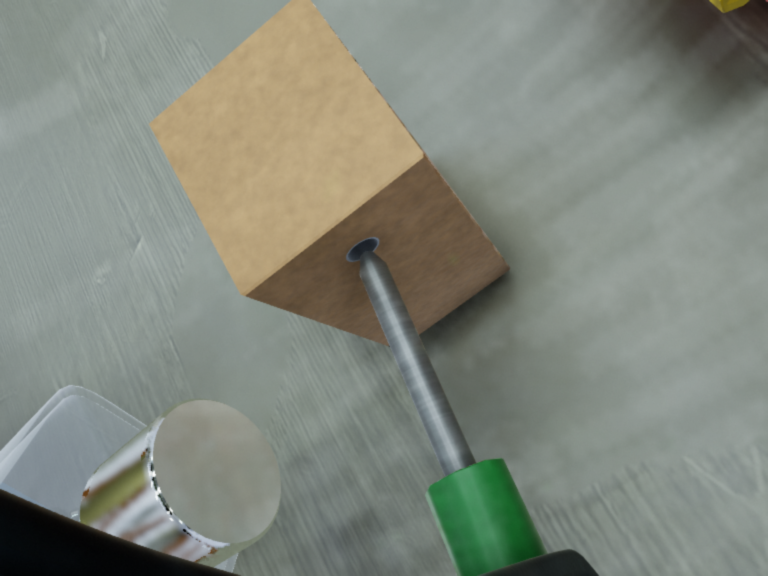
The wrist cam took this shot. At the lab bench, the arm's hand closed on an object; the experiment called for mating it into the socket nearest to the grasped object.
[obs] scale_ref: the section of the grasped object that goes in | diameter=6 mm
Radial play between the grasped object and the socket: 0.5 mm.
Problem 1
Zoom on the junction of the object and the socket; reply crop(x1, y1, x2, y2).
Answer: crop(310, 200, 480, 370)
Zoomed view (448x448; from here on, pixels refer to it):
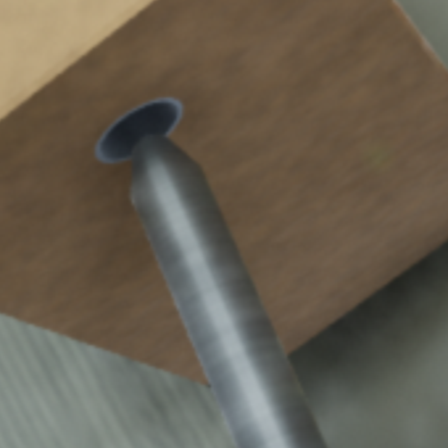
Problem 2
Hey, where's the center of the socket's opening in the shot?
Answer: [139, 130]
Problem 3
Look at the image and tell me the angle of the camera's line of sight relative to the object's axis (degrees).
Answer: 61°
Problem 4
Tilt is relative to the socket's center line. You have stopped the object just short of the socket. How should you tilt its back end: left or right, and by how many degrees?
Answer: Right, 8°
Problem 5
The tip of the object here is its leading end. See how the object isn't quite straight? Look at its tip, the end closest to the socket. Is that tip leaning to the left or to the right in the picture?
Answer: Right
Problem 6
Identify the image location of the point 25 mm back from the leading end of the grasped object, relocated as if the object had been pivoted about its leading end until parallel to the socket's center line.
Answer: [317, 404]
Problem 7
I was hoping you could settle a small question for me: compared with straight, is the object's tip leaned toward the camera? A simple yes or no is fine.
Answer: No
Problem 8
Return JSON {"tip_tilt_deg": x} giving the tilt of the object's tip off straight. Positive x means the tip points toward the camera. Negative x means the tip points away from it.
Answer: {"tip_tilt_deg": -5}
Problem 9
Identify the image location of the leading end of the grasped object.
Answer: [148, 142]
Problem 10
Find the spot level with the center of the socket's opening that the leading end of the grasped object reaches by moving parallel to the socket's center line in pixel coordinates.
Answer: [141, 131]
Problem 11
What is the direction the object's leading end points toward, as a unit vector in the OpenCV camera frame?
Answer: [-0.36, -0.82, 0.44]
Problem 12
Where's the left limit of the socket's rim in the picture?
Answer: [101, 155]
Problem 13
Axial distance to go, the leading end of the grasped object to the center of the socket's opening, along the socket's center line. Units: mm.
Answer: 1.2 mm
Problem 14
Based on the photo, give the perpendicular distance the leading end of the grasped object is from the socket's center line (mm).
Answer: 0.3 mm
